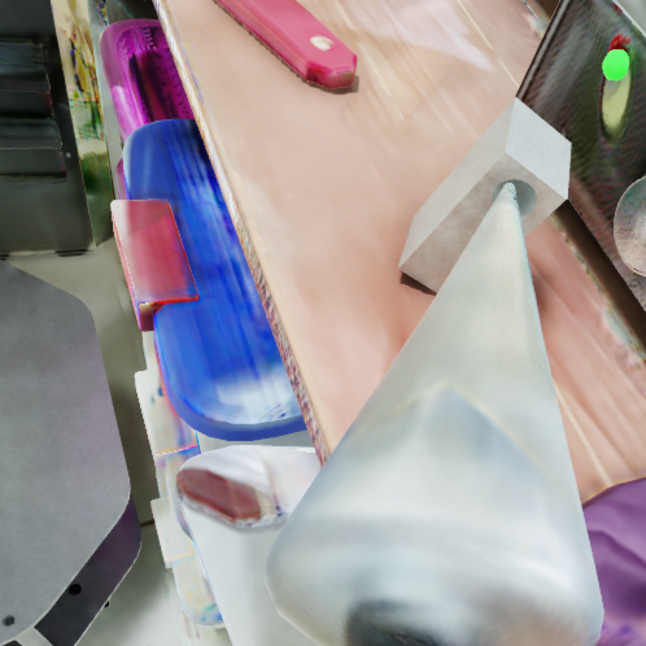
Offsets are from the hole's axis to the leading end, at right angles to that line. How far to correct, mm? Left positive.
-2.5 mm
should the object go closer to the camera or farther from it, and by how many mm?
farther from the camera, 9.9 mm
